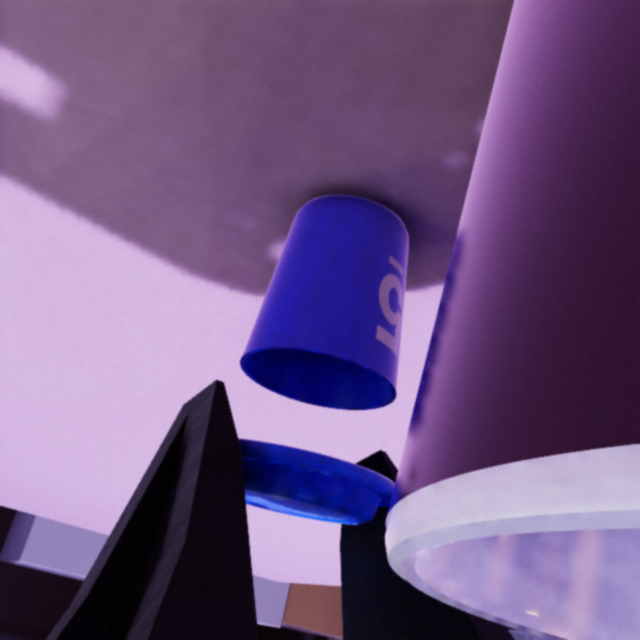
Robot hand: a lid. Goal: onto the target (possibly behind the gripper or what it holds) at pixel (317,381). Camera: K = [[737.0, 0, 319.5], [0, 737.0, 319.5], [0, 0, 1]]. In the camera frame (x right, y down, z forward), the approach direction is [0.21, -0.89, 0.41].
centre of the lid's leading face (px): (295, 465)
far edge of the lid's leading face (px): (292, 480)
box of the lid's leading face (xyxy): [191, 435, 400, 492]
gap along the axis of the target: 18 mm
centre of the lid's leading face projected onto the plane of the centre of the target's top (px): (316, 374)
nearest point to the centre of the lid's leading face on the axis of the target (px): (297, 470)
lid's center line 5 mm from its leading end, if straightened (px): (289, 493)

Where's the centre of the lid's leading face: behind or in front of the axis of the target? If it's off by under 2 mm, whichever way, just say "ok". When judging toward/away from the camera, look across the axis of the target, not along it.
in front

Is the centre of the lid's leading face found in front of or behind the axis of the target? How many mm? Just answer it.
in front, 3 mm

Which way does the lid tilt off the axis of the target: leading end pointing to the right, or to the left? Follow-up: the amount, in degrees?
0 degrees

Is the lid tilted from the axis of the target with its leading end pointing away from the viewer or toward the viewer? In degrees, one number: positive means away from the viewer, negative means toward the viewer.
-4

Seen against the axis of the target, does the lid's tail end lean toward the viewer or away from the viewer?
away
